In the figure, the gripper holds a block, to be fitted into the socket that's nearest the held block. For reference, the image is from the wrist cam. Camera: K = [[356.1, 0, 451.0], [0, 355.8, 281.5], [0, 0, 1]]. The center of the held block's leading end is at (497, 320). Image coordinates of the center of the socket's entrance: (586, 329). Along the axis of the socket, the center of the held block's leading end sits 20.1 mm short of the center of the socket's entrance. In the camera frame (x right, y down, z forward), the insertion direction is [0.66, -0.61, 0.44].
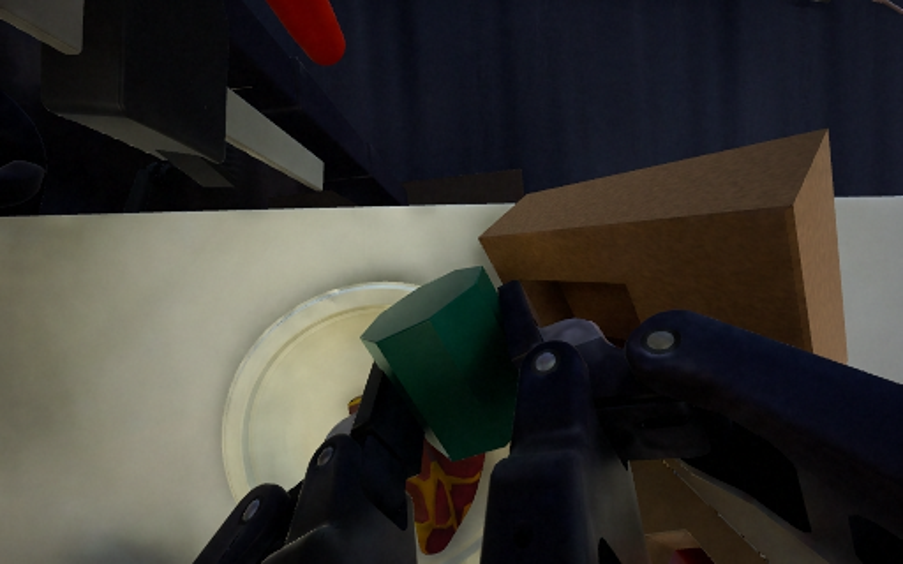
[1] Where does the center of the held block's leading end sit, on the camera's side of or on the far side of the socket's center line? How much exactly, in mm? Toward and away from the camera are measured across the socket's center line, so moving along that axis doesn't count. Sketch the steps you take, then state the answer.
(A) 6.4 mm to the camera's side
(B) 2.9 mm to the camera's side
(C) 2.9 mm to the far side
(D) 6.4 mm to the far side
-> Leading end at (497, 320), socket at (586, 329)
Gap along the axis ≈ 20.1 mm
Pushed straight in, it lands at (532, 282)
Its miss has a component of 4.9 px towards the camera
Scale that way ≈ 1.69 px/mm
Offset = 4.9 / 1.69 = 2.9 mm
So: B

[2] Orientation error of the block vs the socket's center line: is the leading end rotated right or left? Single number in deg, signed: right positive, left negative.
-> 6

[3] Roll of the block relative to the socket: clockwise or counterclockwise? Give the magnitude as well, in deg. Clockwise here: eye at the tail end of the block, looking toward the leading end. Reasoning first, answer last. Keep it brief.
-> Across its leading end, its midline runs from (468, 267) to (524, 369)
Matched to the socket, that would run from (473, 267) to (519, 367)
So it's rolled about 8° counterclockwise
So: Counterclockwise, 8°

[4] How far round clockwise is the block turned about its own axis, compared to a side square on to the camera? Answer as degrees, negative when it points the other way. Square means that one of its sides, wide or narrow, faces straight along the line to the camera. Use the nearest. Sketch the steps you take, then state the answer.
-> Across its leading end, its midline runs from (468, 267) to (524, 369)
Square to the camera, that would run from (457, 273) to (539, 369)
So it's rolled about 24° clockwise
So: 24

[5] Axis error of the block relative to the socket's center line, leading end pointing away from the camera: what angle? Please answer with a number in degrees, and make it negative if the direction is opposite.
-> 1
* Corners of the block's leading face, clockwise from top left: (453, 269), (485, 264), (544, 374), (507, 365)
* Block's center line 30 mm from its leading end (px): (426, 380)
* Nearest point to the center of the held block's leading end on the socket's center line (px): (555, 373)
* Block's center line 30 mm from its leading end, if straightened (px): (434, 389)
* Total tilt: 7°
